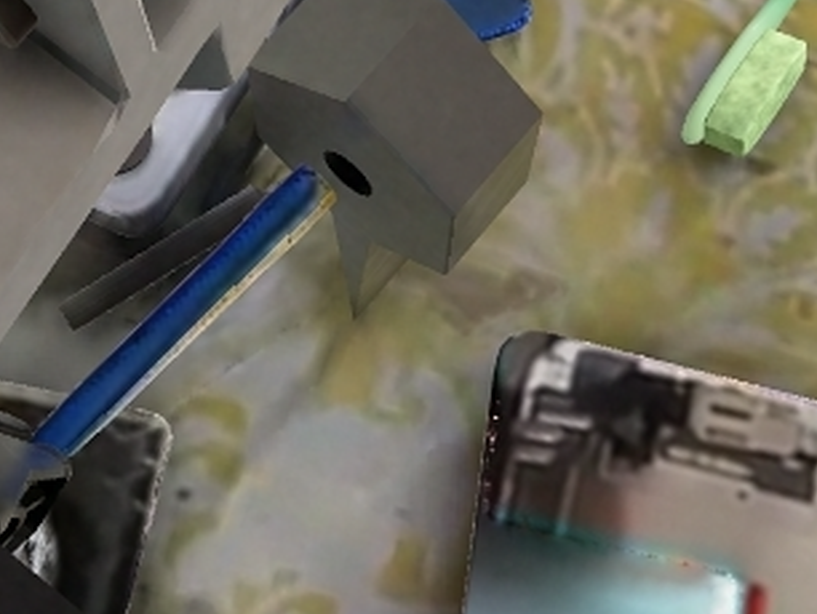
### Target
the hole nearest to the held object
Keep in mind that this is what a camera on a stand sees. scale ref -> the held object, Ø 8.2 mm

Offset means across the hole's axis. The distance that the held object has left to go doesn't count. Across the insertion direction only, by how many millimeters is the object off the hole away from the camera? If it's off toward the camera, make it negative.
-2.0 mm
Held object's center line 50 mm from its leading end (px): (88, 407)
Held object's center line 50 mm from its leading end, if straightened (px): (103, 421)
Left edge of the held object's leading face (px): (299, 164)
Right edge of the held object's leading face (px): (335, 201)
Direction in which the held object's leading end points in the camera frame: [0.68, -0.70, 0.20]
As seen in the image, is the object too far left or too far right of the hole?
Too far left
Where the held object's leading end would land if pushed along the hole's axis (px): (338, 159)
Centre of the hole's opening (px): (348, 173)
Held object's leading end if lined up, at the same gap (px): (327, 197)
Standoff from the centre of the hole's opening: 5.2 mm
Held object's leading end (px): (317, 183)
